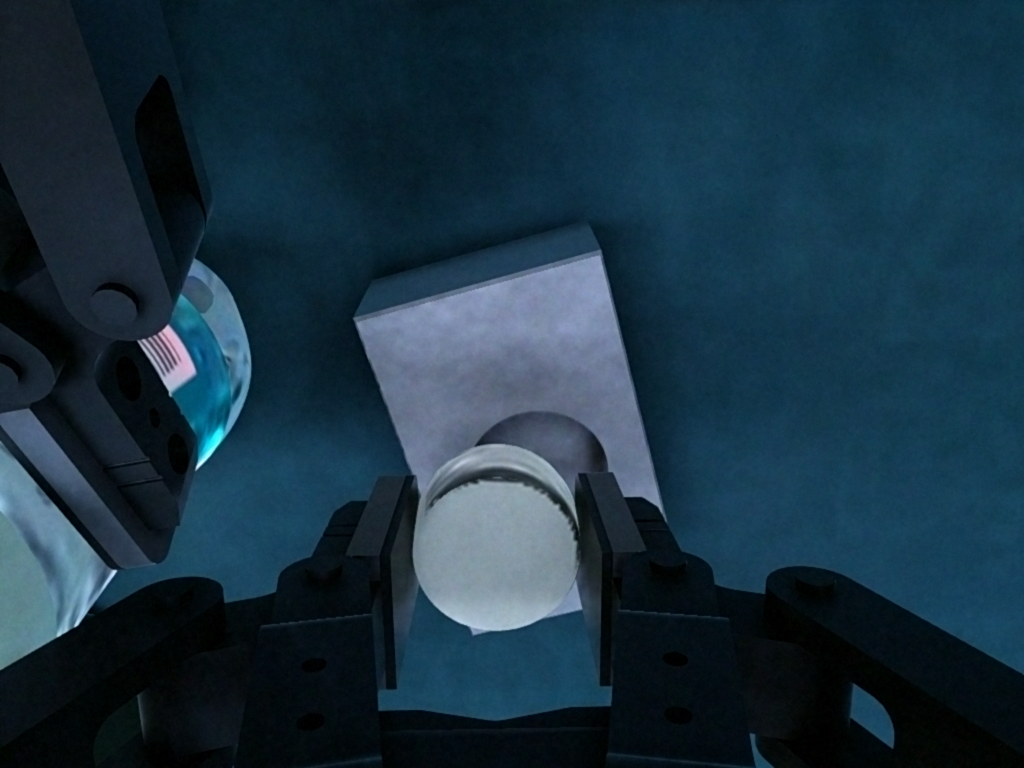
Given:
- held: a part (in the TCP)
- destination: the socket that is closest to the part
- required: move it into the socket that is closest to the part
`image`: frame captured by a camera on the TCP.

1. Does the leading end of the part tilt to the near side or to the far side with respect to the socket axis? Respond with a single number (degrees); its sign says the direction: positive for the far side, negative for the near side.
10

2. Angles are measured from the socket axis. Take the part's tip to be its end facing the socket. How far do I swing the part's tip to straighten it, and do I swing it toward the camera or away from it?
10°, toward the camera

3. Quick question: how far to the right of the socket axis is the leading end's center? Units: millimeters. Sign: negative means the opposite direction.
-9.3

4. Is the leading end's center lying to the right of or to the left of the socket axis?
Left

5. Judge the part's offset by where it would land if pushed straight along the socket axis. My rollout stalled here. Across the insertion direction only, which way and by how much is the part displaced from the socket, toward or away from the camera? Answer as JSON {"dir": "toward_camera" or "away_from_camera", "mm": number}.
{"dir": "toward_camera", "mm": 8.0}

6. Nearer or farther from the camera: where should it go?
farther
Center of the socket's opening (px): (537, 475)
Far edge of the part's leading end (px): (500, 584)
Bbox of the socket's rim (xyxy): [467, 411, 608, 534]
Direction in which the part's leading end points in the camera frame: [-0.02, -0.23, 0.97]
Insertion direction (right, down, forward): [-0.01, -0.39, 0.92]
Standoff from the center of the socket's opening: 29.9 mm
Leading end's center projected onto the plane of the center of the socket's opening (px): (496, 446)
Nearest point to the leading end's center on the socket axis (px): (544, 547)
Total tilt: 10 degrees
